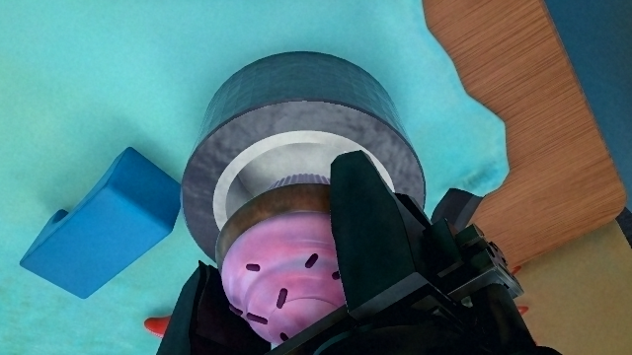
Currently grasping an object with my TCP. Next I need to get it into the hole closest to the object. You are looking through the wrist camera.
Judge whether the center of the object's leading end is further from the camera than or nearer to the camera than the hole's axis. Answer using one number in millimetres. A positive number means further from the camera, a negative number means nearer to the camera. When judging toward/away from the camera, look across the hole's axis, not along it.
-2.8

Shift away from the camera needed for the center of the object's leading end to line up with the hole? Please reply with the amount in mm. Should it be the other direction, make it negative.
+2.8

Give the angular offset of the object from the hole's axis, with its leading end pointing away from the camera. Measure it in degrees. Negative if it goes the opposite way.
+1
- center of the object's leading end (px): (305, 209)
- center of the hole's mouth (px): (304, 210)
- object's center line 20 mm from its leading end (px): (306, 251)
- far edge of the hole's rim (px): (307, 265)
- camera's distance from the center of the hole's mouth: 14.8 cm
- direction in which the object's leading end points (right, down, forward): [-0.03, -0.56, 0.83]
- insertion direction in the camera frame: [-0.05, -0.58, 0.82]
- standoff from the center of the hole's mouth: 2.9 mm
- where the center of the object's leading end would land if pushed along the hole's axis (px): (305, 204)
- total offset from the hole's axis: 2.8 mm
